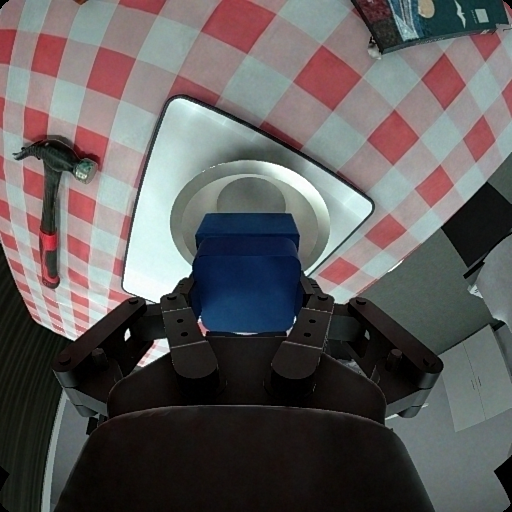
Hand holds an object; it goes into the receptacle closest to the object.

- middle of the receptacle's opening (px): (249, 236)
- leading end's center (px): (248, 250)
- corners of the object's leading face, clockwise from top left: (205, 212), (292, 212), (286, 282), (212, 282)
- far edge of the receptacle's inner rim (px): (246, 280)
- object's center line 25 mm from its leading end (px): (248, 267)
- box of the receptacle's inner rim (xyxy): [182, 174, 317, 280]
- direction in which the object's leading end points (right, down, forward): [-0.01, -0.51, 0.86]
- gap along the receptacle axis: 17.2 mm
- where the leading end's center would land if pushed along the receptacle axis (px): (249, 236)
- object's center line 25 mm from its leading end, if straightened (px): (247, 274)
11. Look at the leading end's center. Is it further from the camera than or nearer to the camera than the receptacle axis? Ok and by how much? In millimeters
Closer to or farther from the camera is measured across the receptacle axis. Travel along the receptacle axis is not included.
nearer, 0.6 mm
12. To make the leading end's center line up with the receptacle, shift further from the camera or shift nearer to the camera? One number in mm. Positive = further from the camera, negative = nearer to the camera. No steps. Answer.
+0.6
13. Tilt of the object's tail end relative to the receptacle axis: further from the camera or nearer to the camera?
nearer
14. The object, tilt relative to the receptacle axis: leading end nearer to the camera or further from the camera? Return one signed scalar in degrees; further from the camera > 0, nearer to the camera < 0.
+14
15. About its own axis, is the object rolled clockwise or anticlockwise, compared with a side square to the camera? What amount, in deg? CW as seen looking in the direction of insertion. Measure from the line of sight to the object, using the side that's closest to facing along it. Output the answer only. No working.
anticlockwise, 2°
